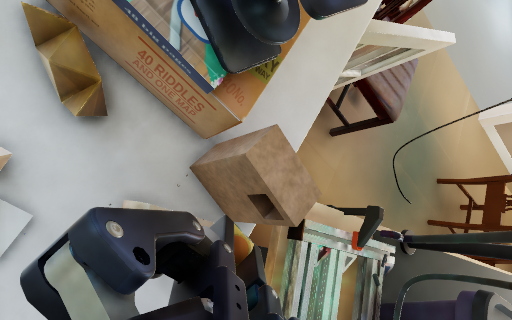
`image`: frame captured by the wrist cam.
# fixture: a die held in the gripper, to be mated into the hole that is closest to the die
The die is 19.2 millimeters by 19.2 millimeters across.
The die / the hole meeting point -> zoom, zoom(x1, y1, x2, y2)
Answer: zoom(190, 170, 300, 280)
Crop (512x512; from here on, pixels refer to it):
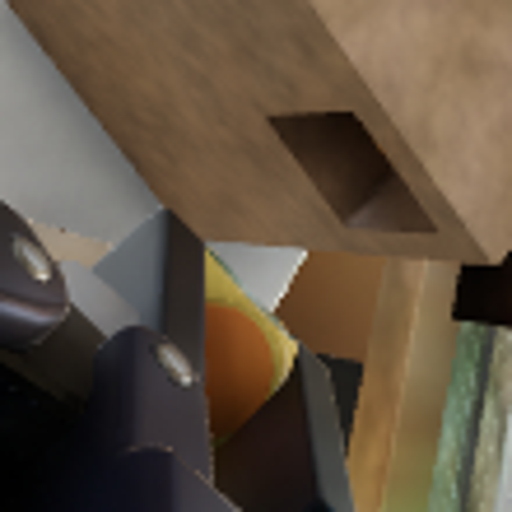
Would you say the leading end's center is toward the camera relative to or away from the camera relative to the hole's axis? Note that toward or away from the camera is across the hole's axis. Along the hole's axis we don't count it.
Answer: Away
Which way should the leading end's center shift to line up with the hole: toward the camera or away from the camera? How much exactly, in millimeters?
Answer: Toward, 5.3 mm
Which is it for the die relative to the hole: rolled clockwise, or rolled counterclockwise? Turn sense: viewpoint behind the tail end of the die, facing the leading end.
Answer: Counterclockwise
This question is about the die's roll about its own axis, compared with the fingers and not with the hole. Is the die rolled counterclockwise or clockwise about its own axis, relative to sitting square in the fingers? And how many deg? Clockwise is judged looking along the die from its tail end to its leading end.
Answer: Clockwise, 1°
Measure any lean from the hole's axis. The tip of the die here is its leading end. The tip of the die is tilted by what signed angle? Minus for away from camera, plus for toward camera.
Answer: +23°
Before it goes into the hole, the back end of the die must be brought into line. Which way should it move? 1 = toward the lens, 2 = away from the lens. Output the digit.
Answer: 1
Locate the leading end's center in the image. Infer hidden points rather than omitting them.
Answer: [247, 291]
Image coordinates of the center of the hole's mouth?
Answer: [350, 173]
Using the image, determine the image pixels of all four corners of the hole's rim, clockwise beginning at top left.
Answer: [263, 115], [354, 111], [441, 234], [345, 228]
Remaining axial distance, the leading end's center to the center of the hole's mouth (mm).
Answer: 19.1 mm
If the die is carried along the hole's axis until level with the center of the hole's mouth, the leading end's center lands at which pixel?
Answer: [339, 187]
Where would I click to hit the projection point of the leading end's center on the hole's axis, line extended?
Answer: [256, 279]
